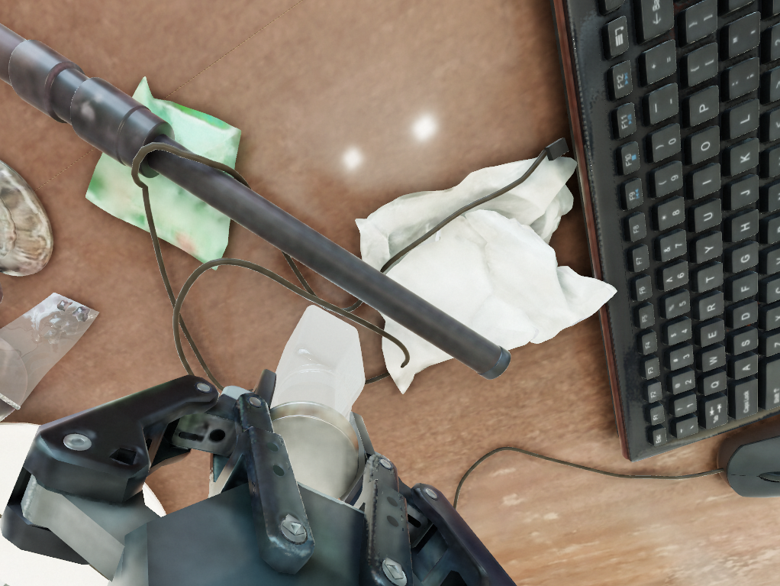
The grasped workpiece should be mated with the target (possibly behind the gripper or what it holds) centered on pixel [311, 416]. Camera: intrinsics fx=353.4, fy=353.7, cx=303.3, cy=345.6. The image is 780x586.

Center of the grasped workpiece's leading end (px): (302, 447)
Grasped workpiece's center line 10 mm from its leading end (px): (301, 464)
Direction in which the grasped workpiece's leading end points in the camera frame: [0.05, -0.35, 0.94]
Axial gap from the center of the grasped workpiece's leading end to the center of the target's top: 23.7 mm
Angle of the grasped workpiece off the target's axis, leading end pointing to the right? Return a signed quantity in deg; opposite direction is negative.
-1
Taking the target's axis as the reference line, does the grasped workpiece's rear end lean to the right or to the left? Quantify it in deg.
1° right
